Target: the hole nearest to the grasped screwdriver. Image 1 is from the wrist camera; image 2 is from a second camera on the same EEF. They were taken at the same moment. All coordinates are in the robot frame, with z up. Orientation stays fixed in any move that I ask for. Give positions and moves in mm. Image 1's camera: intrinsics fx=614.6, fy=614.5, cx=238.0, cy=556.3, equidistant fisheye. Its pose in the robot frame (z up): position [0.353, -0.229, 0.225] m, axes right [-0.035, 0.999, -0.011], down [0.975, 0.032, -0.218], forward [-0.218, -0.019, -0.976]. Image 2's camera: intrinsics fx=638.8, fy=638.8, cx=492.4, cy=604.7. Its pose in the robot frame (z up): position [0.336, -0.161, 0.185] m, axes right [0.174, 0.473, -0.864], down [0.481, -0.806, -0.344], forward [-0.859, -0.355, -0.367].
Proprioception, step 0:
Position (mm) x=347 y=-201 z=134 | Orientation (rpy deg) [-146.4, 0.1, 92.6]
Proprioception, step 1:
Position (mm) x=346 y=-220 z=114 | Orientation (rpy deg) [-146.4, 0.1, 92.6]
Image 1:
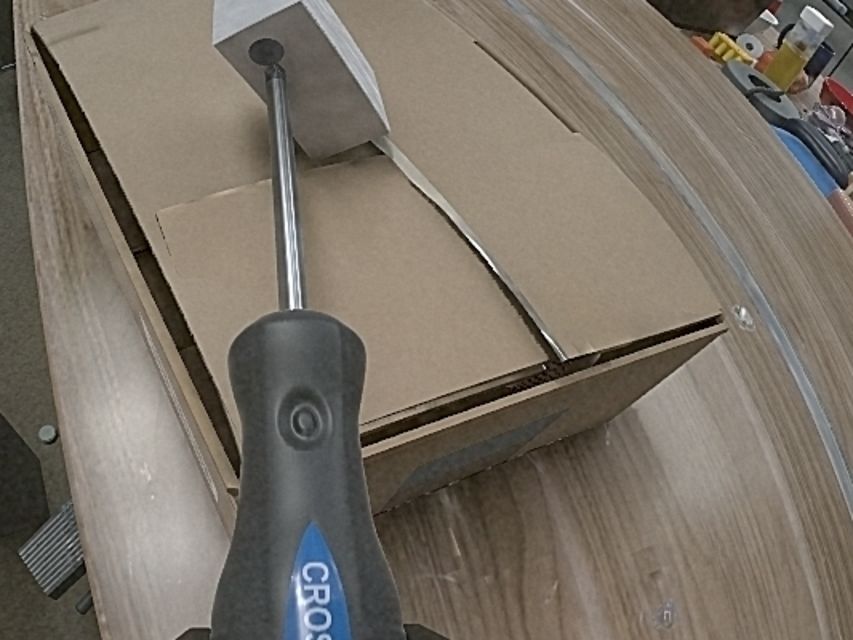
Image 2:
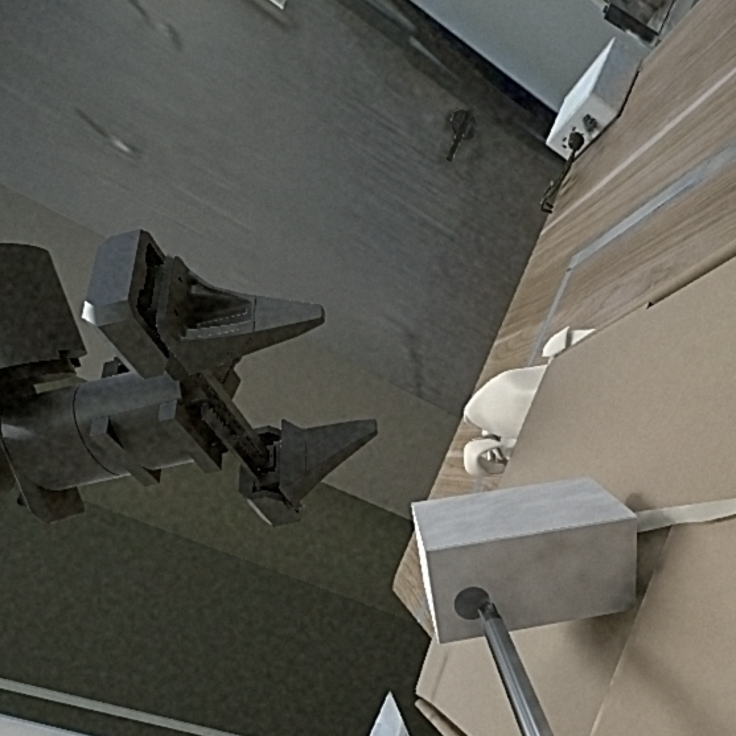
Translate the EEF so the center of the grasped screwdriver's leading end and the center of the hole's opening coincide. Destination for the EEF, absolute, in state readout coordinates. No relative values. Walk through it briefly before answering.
Now at x=346 y=-220 z=114
Move by x=-3 y=-2 z=2
x: 346 - 3 = 343
y: -220 - 2 = -222
z: 114 + 2 = 116
So: x=343 y=-222 z=116
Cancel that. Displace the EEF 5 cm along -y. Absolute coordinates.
x=346 y=-270 z=114
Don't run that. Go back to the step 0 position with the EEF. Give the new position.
x=347 y=-201 z=134
